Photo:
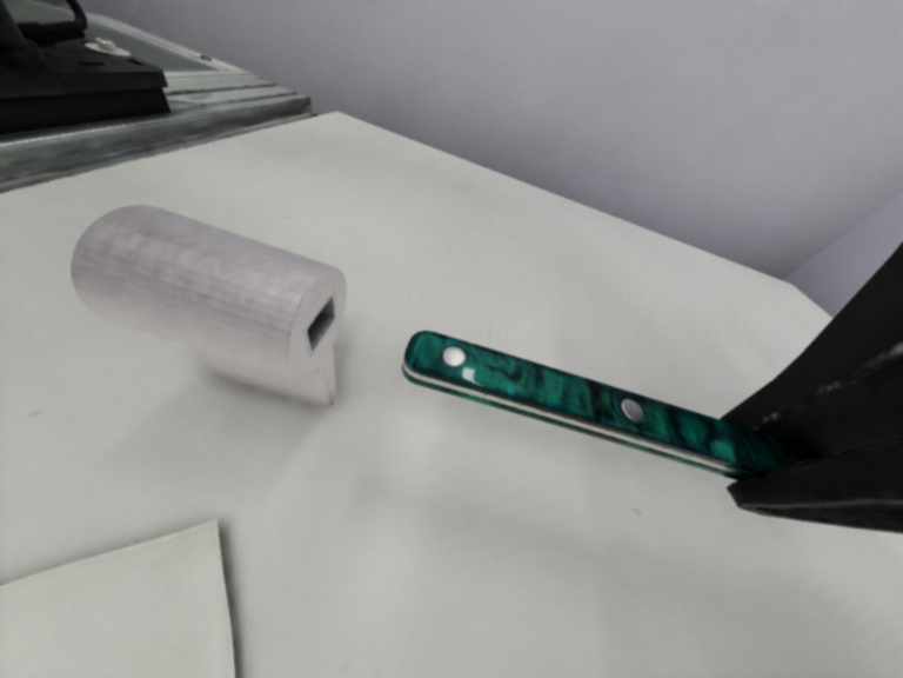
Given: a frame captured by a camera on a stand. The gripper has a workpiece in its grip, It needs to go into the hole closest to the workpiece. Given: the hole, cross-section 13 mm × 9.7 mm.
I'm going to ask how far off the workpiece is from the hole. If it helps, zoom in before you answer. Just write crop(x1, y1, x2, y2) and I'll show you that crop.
crop(170, 140, 590, 560)
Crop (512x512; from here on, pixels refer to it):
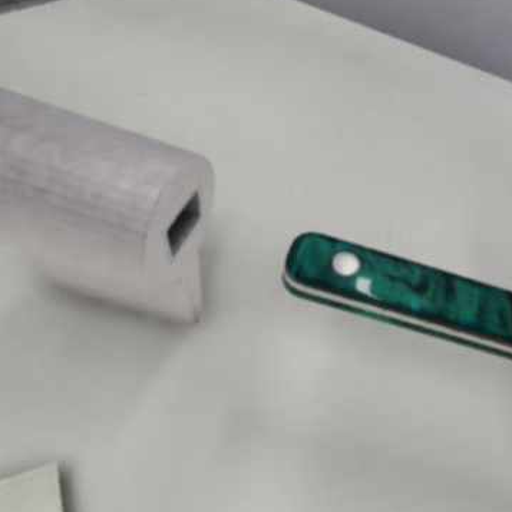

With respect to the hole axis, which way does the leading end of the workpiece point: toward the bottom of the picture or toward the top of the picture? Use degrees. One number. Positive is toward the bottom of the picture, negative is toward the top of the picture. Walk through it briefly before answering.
Leading end at (286, 258)
30 mm back along its center line: (423, 300)
If it were straight, that would be at (421, 301)
The difference has a component of 1.9 px toward the top of the picture
At about 4.73 px/mm, that's 1.9 / 4.73 = 0.4 mm
Its tail end leans asin(0.4 / 30) = 1° that way, so its leading end points toward the bottom of the picture
=> 1

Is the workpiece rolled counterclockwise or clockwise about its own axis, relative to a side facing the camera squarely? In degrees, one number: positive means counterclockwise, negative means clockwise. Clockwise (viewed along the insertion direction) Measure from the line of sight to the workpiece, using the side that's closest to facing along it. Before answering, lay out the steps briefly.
Across its leading end, its midline runs from (279, 277) to (293, 241)
Square to the camera, that would run from (279, 280) to (293, 236)
So it's rolled about 34° clockwise
=> -34

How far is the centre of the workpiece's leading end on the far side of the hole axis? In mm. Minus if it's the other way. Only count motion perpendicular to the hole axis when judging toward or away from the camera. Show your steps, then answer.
Leading end at (286, 258), hole at (185, 223)
Gap along the axis ≈ 23.4 mm
Pushed straight in, it lands at (175, 222)
Its miss has a component of 9.3 px to the near side
Scale that way ≈ 1.87 px/mm
Offset = 9.3 / 1.87 = 5.0 mm
=> -5.0

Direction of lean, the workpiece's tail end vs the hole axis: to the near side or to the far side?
Near side

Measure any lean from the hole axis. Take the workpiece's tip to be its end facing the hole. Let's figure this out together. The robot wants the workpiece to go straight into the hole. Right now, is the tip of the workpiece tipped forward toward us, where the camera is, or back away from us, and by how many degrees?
Back away from us, 2 degrees.

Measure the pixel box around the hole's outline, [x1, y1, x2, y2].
[166, 188, 200, 259]

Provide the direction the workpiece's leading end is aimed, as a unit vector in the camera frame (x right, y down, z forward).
[-0.95, -0.29, -0.04]

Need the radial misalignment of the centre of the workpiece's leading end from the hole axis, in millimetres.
5.0 mm
